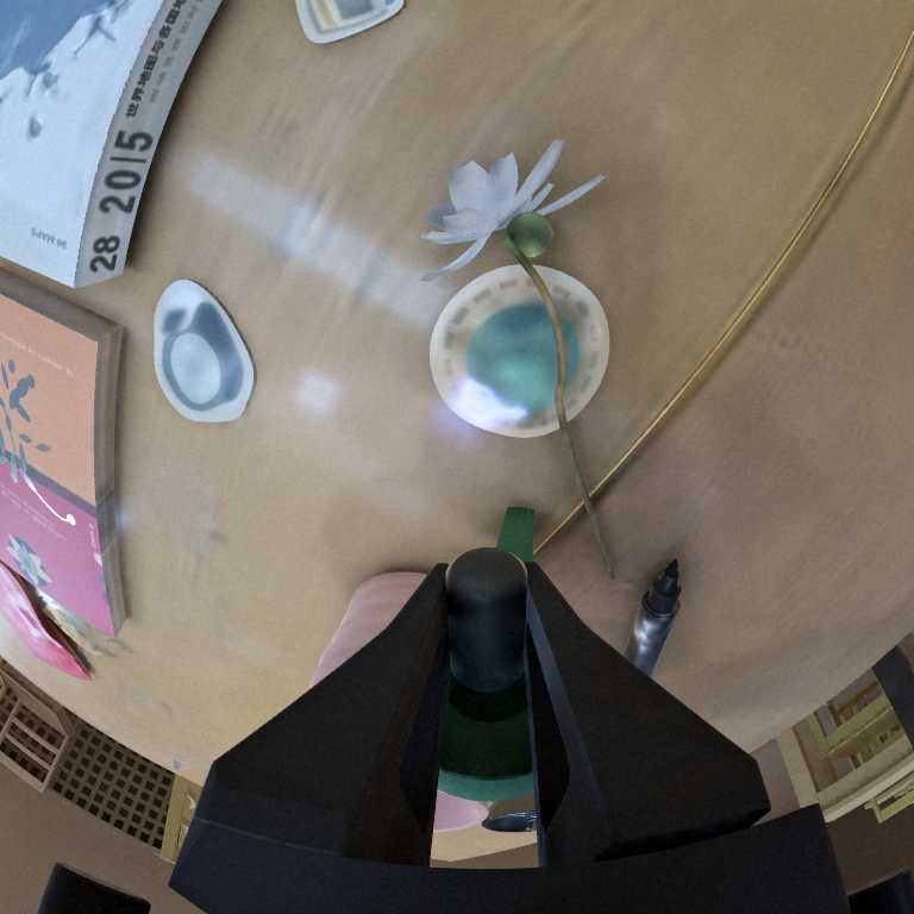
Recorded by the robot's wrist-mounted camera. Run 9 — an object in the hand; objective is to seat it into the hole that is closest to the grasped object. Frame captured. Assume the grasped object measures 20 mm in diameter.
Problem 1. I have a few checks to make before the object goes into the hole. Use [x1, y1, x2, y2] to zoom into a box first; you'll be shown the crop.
[360, 500, 600, 740]
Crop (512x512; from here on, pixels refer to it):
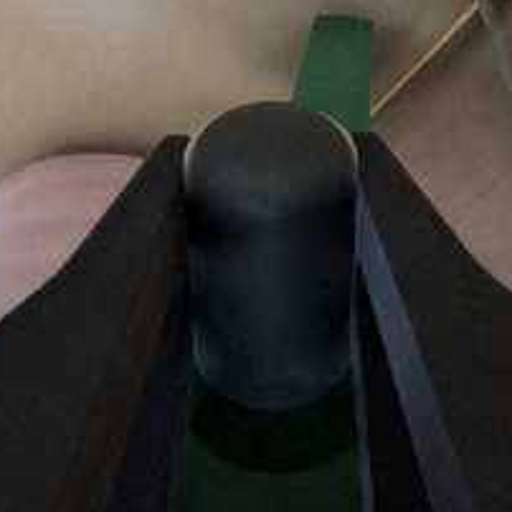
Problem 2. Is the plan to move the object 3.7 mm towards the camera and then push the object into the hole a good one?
Yes. It's already straight, so go ahead.
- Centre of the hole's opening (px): (278, 388)
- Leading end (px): (272, 347)
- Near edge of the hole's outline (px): (275, 473)
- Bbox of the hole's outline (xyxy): [179, 312, 376, 473]
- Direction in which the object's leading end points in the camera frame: [0.05, 0.88, 0.46]
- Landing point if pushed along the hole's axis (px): (272, 365)
